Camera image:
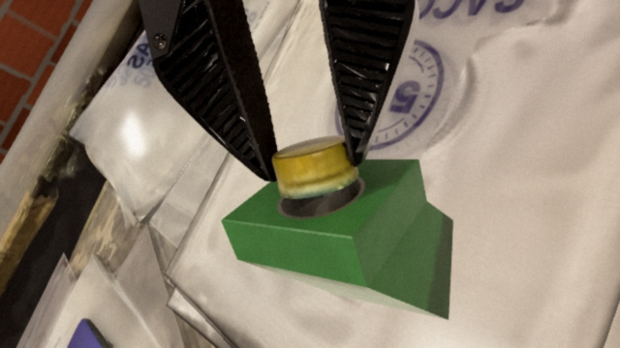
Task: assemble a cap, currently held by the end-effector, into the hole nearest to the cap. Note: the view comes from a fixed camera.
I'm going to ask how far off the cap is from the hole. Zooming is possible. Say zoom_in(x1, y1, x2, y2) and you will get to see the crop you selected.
zoom_in(260, 100, 430, 270)
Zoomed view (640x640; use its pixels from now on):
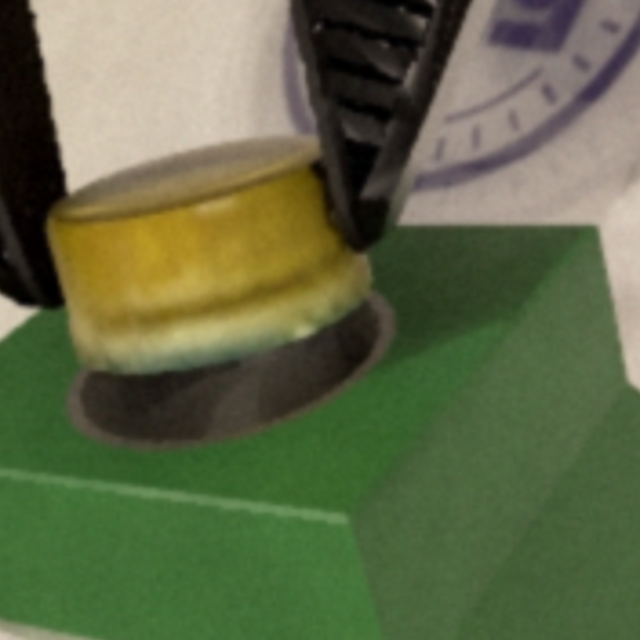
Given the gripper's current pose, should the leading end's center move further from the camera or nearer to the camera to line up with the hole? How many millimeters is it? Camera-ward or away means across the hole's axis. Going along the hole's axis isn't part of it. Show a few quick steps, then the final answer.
Leading end at [223, 315], hole at [228, 356]
Gap along the axis ≈ 3.4 mm
Pushed straight in, it lands at [233, 347]
Its miss has a component of 7.4 px further from the camera
Scale that way ≈ 4.6 px/mm
Offset = 7.4 / 4.6 = 1.6 mm
Answer: nearer, 1.6 mm
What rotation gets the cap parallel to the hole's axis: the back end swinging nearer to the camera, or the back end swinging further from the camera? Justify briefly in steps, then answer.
If it were straight, the cap would be seen about 66° from end-on
It's seen about 74° from end-on
Its back end leans 74 - 66 = 8° further from the camera, so its leading end points nearer to the camera
Answer: nearer
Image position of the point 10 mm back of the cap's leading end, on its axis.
[197, 213]
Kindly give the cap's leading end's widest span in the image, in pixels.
305 px
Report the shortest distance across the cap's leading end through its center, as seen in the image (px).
82 px
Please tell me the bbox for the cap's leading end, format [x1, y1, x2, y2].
[76, 264, 372, 373]
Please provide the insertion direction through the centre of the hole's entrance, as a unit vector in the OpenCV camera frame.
[0.27, 0.88, 0.38]
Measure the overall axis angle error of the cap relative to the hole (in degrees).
9 degrees
